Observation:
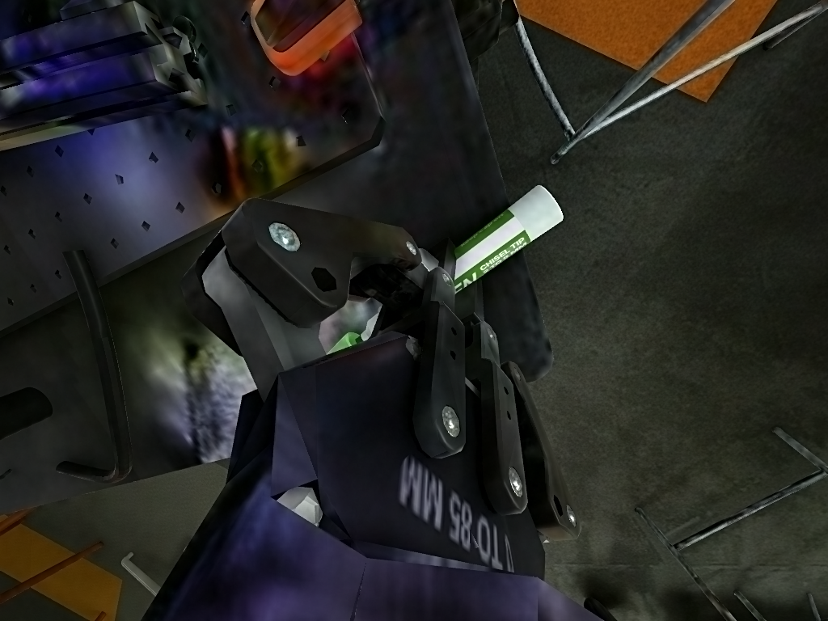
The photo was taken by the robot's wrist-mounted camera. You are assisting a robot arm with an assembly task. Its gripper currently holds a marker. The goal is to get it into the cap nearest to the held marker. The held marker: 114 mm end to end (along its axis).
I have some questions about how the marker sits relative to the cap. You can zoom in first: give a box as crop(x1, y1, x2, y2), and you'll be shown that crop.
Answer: crop(290, 300, 390, 400)
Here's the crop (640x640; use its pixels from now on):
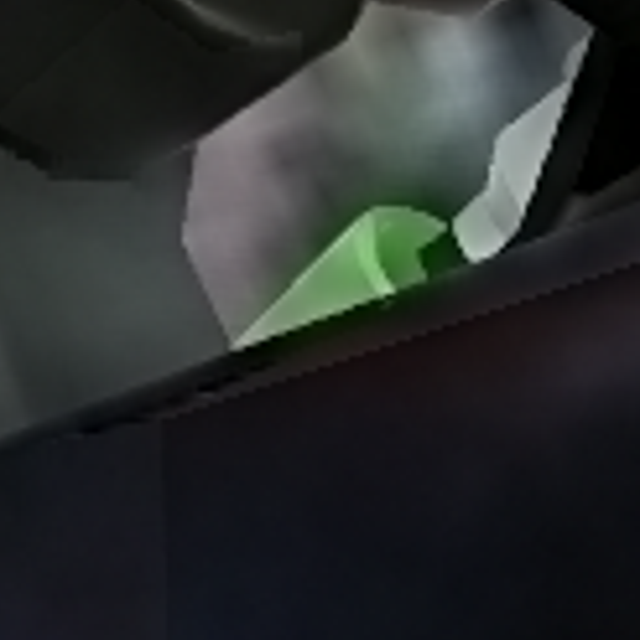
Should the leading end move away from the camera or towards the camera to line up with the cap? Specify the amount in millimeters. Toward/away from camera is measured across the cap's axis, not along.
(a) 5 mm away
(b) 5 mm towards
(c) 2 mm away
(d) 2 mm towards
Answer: a
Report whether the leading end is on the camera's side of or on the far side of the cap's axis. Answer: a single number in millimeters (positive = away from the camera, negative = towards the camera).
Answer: -5
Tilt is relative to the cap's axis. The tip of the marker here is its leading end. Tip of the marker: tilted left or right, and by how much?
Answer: Left by 9°
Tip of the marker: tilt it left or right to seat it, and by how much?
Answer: Right by 9°
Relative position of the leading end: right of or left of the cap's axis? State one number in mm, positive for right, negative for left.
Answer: -1
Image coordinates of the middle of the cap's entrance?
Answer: x=439, y=278
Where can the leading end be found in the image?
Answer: x=436, y=271
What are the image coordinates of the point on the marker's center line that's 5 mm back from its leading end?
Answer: x=480, y=239
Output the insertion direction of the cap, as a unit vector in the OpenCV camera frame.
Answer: [-0.67, 0.67, 0.32]
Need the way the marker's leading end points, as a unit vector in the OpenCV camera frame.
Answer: [-0.78, 0.56, 0.29]
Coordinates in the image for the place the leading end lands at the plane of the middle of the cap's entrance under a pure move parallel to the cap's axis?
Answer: x=413, y=296
